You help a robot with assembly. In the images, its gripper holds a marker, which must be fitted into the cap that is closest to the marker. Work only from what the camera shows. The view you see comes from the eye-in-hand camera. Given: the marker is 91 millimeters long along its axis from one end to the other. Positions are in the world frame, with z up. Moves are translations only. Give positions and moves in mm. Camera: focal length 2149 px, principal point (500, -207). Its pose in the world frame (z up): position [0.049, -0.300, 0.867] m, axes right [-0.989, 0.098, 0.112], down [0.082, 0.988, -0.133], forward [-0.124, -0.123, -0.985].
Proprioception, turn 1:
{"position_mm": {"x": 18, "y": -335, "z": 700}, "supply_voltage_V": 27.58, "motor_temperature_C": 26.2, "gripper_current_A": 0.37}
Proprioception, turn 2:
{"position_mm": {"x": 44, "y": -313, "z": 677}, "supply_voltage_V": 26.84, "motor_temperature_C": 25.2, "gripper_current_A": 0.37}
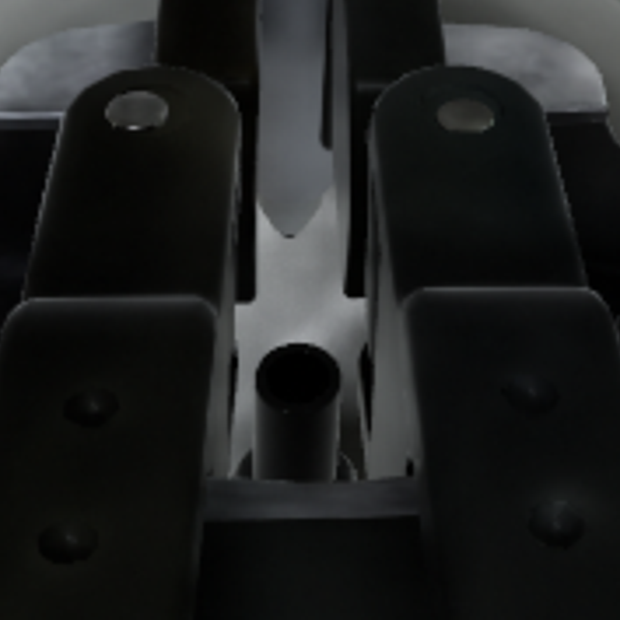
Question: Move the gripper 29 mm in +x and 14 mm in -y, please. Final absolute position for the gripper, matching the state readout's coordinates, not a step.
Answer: {"x": 73, "y": -327, "z": 677}
